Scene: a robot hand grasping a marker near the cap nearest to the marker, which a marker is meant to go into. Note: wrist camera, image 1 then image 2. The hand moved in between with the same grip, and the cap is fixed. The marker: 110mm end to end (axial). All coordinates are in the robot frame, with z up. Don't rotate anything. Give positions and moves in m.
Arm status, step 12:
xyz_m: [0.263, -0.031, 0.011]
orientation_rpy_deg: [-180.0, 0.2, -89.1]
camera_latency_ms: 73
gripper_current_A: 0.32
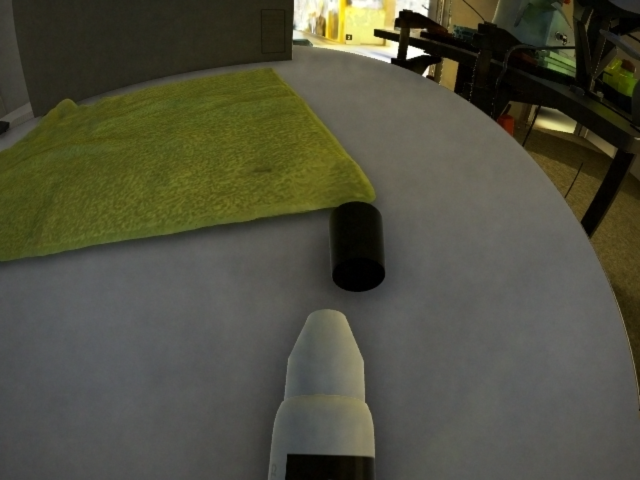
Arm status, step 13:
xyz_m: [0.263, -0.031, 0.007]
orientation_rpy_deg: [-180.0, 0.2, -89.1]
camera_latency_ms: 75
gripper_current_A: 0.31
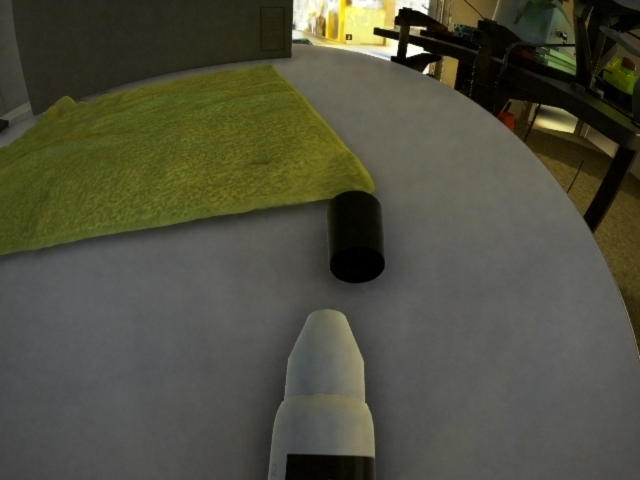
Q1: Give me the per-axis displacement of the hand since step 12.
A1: [0.000, 0.000, -0.004]

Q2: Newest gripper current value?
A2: 0.31 A
